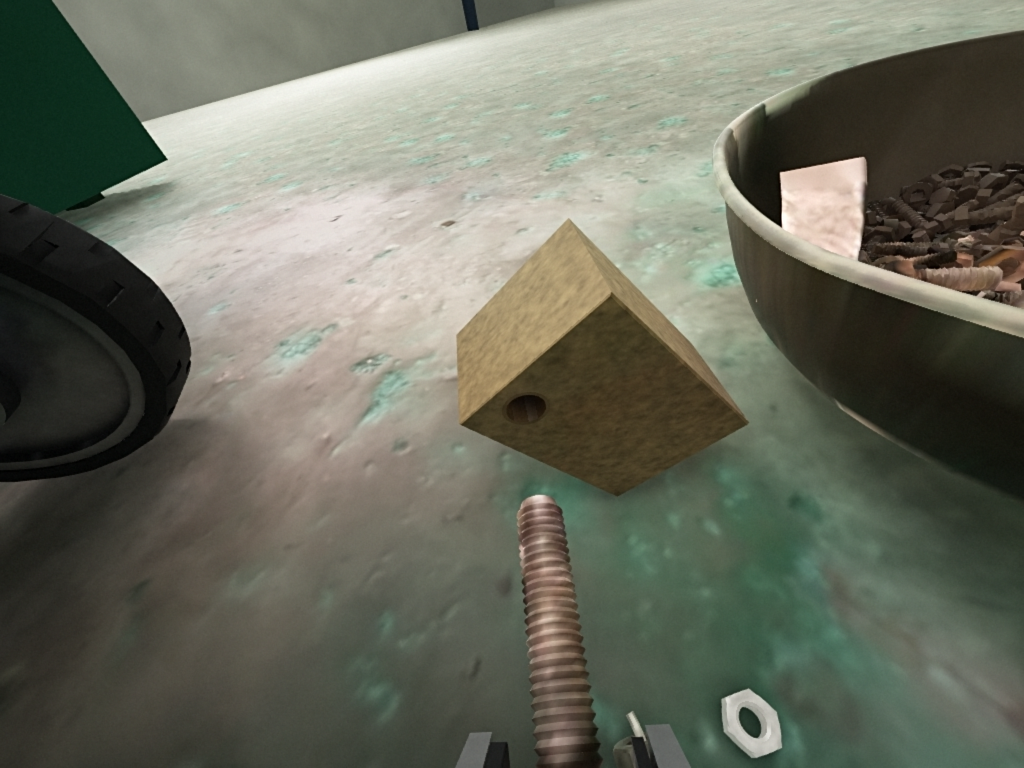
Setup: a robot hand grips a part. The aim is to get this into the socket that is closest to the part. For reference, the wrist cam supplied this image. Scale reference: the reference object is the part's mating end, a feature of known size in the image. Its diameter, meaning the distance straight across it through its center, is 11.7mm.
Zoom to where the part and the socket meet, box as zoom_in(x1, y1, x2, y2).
zoom_in(300, 280, 750, 730)
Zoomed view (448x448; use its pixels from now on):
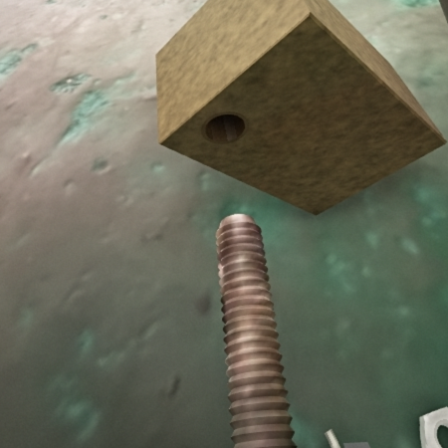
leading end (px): (237, 223)
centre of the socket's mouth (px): (225, 128)
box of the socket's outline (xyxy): [204, 114, 245, 141]
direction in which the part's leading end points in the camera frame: [-0.06, -0.70, 0.71]
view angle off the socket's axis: 49°
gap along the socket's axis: 30 mm
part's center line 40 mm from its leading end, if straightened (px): (274, 420)
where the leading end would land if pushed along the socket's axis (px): (221, 136)

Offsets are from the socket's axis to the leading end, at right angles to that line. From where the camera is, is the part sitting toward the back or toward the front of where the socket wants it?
back

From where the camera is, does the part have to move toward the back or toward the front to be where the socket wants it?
front

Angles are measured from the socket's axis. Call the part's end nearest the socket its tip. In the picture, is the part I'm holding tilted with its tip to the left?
No

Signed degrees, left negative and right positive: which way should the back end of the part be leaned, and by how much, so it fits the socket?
+3°

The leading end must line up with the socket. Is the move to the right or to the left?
right

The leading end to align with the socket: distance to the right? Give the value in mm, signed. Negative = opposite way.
2
